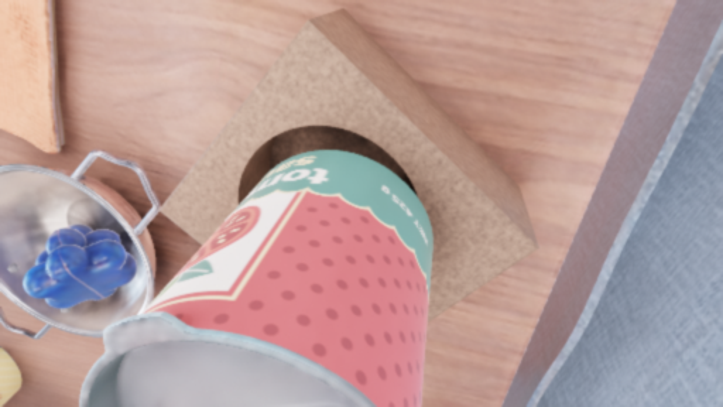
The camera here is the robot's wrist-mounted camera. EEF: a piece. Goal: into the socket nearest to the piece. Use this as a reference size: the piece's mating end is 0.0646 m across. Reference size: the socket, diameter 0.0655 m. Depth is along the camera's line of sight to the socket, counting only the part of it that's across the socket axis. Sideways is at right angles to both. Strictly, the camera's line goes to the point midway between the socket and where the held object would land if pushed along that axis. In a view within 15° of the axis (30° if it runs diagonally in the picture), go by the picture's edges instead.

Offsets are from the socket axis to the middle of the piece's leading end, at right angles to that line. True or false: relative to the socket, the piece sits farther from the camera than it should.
True
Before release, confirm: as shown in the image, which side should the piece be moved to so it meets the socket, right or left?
Left
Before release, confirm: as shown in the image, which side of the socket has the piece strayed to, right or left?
Right
